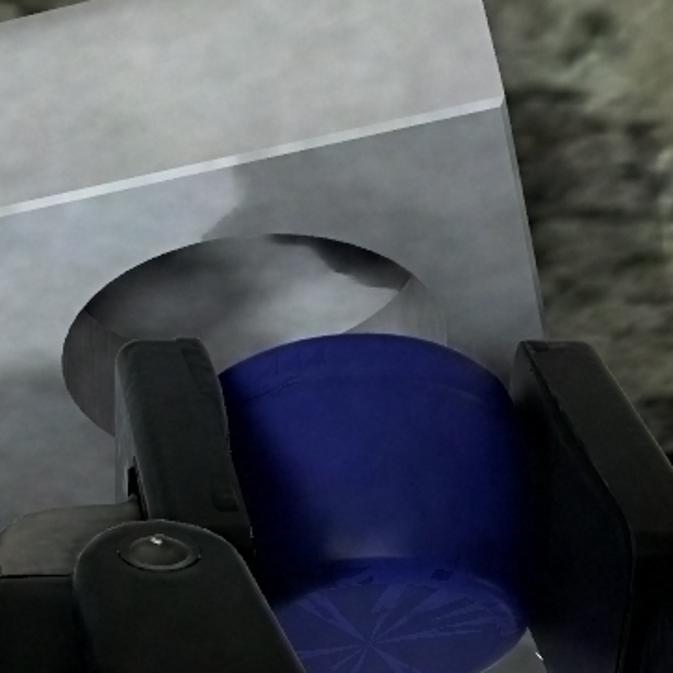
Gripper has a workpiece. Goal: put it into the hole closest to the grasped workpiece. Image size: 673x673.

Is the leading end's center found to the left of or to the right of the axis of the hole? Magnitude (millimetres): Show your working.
Leading end at [342, 418], hole at [253, 358]
Gap along the axis ≈ 8.4 mm
Pushed straight in, it lands at [332, 345]
Its miss has a component of 80.1 px to the right
Scale that way ≈ 10.64 px/mm
Offset = 80.1 / 10.64 = 7.5 mm
Final answer: right, 7.5 mm

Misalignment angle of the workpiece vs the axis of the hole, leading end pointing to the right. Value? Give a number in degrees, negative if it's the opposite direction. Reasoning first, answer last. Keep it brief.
Leading end at [342, 418]
20 mm back along its center line: [365, 619]
If it were straight, that would be at [370, 613]
The difference has a component of 5.1 px to the left
At about 11.92 px/mm, that's 5.1 / 11.92 = 0.4 mm
Its rear end leans asin(0.4 / 20) = 1° that way, so its leading end points to the right
Final answer: +1

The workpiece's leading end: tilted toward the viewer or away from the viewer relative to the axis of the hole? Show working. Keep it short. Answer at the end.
If it were straight, the workpiece would be seen about 56° from end-on
It's seen about 58° from end-on
Its rear end leans 58 - 56 = 2° away from the viewer, so its leading end points toward the viewer
Final answer: toward
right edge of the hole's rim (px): [447, 336]
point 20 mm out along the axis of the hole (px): [272, 540]
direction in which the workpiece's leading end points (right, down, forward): [0.00, -0.80, 0.61]
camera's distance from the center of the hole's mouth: 17.9 cm
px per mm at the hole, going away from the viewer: 6.2
